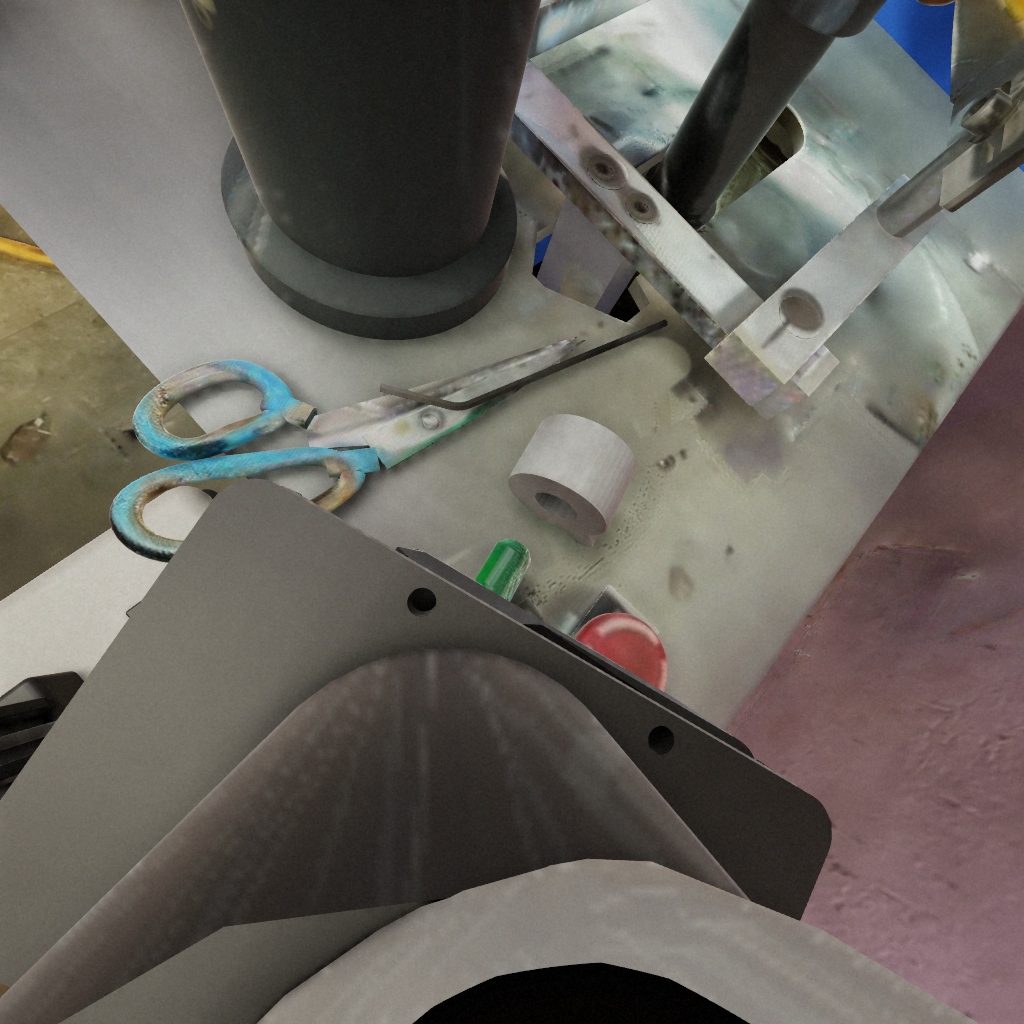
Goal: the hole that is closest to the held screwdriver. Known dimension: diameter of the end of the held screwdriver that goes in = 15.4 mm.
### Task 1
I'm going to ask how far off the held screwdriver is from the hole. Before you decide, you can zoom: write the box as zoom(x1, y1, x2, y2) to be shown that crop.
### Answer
zoom(470, 450, 620, 600)
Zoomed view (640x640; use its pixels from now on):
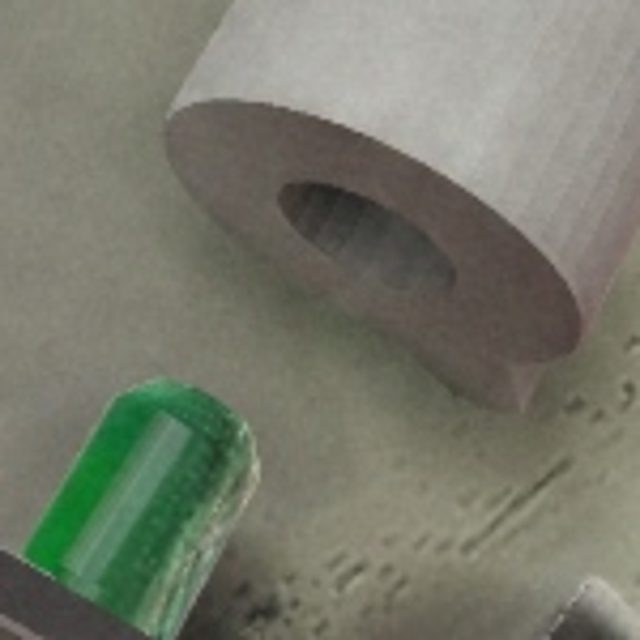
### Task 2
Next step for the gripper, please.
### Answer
Shift the held screwdriver 5.7 mm to the right and 2.0 mm toward the viewer. Then slide it straight in.
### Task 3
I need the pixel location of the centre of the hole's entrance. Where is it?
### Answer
x=366, y=239
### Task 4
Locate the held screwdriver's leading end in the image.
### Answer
x=206, y=401
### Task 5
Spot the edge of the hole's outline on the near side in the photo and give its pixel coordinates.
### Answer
x=386, y=206
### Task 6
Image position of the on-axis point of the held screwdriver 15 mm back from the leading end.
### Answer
x=125, y=545
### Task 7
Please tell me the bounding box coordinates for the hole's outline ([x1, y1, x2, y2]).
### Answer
[277, 181, 457, 294]
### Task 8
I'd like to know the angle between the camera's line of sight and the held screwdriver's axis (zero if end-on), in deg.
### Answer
76°
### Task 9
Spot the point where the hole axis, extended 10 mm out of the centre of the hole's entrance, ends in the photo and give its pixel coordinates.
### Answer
x=317, y=329
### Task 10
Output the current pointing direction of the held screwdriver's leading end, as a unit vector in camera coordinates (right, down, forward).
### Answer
[0.48, -0.83, 0.30]
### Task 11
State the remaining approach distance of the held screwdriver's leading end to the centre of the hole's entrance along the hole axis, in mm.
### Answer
20.4 mm
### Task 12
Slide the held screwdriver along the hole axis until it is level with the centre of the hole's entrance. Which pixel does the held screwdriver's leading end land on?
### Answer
x=308, y=216
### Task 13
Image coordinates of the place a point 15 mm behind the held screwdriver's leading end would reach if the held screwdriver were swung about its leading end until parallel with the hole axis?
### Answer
x=126, y=545
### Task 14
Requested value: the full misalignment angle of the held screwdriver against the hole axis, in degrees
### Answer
0°
